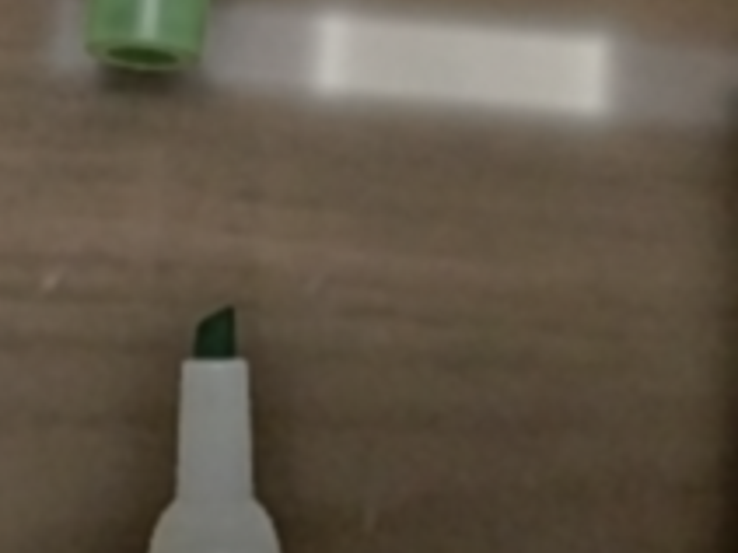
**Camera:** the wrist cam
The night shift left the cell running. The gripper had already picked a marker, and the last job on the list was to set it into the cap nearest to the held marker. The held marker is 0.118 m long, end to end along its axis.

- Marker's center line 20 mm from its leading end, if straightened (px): (206, 472)
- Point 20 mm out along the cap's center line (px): (127, 206)
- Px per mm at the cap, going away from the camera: 1.8
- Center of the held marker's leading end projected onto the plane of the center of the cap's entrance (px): (243, 56)
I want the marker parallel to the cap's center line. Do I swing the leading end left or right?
Right
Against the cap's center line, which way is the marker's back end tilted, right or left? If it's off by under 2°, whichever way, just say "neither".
Right
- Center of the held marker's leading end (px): (221, 305)
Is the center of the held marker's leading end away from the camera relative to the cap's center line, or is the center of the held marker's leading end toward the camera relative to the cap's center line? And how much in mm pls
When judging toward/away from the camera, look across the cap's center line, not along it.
Toward, 5.5 mm
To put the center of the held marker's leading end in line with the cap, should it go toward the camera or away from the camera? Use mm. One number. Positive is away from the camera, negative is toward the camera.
+5.5
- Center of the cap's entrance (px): (142, 56)
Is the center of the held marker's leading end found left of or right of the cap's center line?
Right
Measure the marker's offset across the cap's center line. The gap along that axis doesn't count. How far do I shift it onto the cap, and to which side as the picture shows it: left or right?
13.0 mm to the left
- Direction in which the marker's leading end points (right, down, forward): [-0.01, -0.99, 0.16]
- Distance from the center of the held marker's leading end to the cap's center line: 14.1 mm
